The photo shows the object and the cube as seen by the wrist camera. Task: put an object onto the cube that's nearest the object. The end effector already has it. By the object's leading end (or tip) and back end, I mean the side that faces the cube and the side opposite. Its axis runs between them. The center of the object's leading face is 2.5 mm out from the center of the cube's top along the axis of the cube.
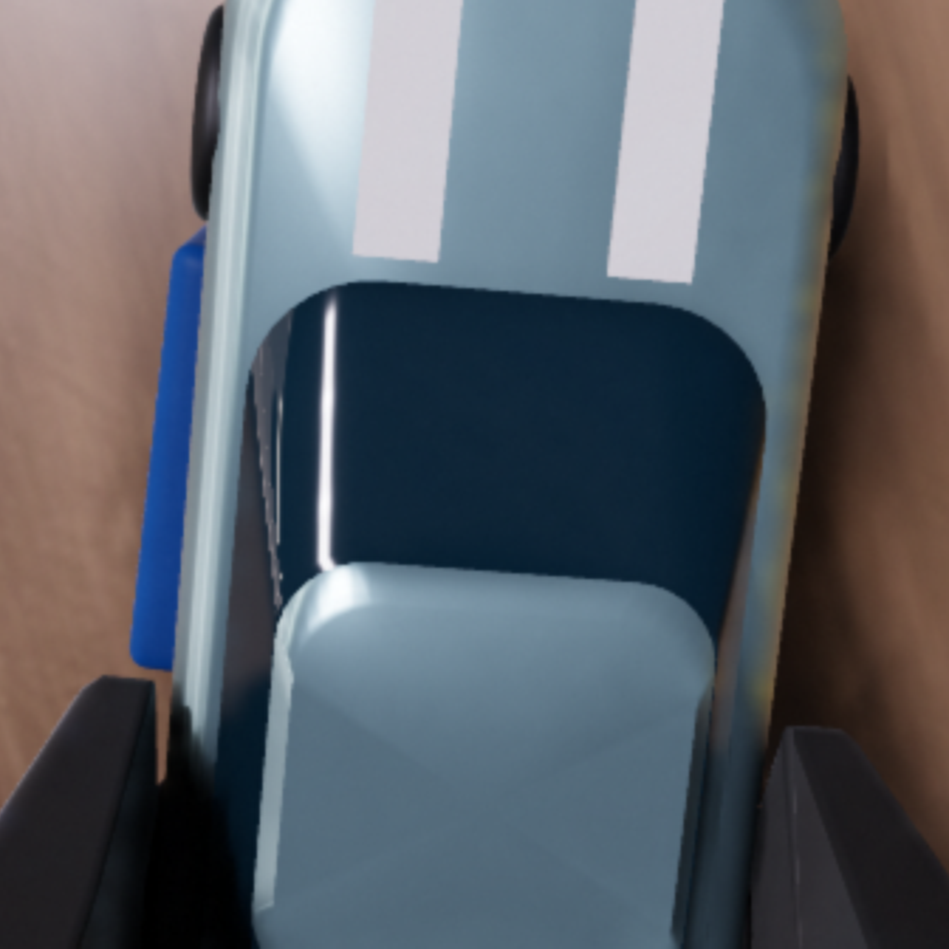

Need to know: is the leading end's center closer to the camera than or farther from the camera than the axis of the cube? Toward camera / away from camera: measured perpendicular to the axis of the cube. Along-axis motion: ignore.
closer
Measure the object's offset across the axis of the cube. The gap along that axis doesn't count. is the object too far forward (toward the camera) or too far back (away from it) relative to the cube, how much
too far forward, 1.4 mm
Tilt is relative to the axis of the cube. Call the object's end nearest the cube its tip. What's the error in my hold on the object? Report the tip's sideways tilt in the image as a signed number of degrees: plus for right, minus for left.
-4°
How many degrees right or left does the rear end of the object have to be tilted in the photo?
4° left.
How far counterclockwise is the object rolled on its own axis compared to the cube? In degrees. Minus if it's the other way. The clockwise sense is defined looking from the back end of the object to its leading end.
1
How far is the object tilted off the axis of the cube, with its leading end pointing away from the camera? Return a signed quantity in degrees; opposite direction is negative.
-1
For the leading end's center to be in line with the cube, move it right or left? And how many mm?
6.3 mm left
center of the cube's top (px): (365, 490)
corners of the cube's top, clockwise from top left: (162, 241), (618, 295), (562, 733), (119, 679)
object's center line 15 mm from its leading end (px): (491, 604)
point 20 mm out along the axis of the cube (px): (330, 619)
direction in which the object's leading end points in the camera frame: [-0.04, -0.14, 0.99]
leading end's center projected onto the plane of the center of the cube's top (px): (477, 484)
